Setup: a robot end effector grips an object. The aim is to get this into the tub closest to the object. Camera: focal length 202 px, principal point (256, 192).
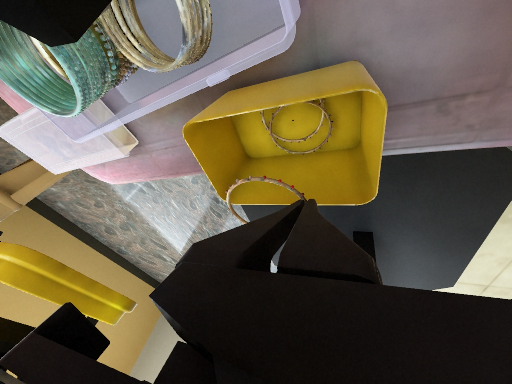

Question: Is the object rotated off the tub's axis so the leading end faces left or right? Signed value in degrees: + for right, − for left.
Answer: 0
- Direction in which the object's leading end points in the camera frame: [0.27, -0.71, 0.64]
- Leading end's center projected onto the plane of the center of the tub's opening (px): (277, 177)
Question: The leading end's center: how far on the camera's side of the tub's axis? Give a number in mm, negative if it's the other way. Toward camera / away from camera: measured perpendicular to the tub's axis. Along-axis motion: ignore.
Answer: -11.5
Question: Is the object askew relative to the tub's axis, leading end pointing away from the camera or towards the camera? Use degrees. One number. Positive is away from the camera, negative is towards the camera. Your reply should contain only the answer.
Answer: -1
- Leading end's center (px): (267, 207)
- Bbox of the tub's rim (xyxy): [178, 84, 387, 204]
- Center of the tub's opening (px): (276, 165)
